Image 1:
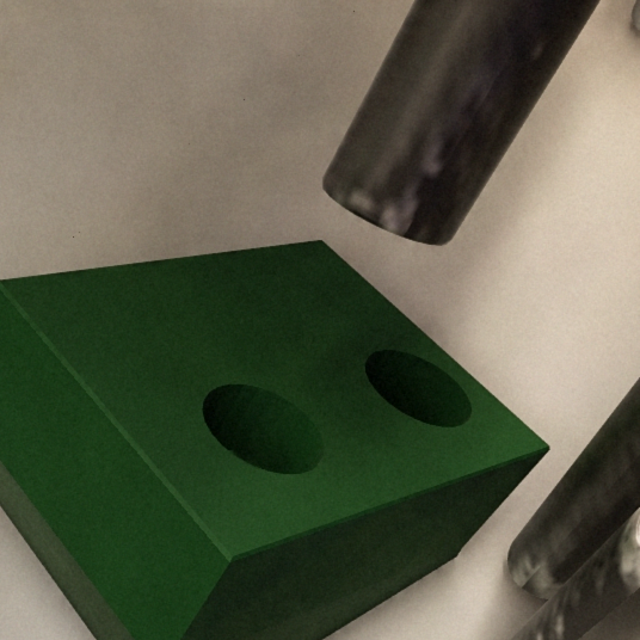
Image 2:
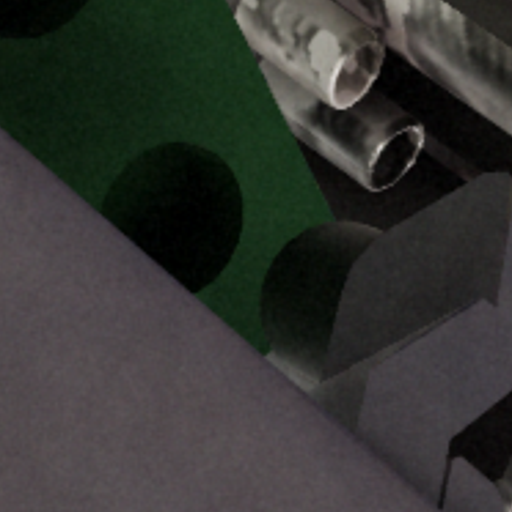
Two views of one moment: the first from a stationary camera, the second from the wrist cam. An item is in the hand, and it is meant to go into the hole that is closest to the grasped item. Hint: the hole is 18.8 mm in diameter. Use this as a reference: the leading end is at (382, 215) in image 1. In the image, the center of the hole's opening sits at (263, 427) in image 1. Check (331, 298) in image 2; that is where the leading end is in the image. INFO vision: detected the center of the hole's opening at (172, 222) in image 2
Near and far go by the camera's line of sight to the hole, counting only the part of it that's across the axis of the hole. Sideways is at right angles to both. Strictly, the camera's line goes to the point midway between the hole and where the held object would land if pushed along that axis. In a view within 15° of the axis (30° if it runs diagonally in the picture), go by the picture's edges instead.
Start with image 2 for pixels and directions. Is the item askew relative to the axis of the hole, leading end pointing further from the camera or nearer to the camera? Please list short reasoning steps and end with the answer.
If it were straight, the item would be seen about 37° from end-on
It's seen about 26° from end-on
Its back end leans 37 - 26 = 11° nearer to the camera, so its leading end points further from the camera
So: Further

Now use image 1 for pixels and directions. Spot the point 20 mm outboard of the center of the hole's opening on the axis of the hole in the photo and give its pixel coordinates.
(332, 311)

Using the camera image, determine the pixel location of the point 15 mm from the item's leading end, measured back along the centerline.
(457, 83)

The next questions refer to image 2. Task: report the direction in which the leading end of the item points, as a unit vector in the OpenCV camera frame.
[-0.49, -0.20, 0.85]

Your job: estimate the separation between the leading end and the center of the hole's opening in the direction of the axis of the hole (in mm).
33.2

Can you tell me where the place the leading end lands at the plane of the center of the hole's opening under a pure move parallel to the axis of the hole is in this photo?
(169, 227)

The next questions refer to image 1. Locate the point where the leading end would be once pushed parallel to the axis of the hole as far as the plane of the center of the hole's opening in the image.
(260, 425)

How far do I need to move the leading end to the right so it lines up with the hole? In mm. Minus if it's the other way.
0.6

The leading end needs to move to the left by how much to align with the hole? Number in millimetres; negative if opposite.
-0.6
